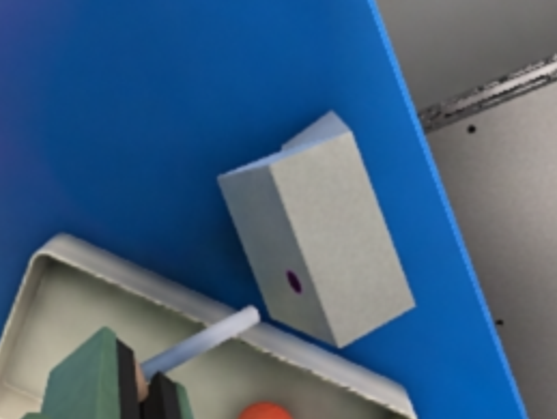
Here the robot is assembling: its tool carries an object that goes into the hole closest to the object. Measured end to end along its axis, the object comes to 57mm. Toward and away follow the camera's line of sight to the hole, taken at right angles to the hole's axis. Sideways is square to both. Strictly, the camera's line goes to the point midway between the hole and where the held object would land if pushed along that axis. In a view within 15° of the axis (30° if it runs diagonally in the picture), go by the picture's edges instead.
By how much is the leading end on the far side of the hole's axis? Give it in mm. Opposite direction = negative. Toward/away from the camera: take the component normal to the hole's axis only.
9.3
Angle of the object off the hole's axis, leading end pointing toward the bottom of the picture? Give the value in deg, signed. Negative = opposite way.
0
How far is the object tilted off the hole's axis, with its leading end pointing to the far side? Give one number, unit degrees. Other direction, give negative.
-1
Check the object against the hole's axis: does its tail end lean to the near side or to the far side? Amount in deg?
Far side, 1°
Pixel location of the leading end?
(256, 312)
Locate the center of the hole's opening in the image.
(294, 281)
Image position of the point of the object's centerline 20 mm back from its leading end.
(202, 340)
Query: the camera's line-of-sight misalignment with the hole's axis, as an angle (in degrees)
69°
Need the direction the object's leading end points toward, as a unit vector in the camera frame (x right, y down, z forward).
[0.88, -0.37, 0.31]
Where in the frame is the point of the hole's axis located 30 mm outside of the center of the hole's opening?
(211, 322)
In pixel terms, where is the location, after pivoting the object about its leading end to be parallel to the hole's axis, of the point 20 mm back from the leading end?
(202, 340)
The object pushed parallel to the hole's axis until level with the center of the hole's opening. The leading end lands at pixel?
(290, 295)
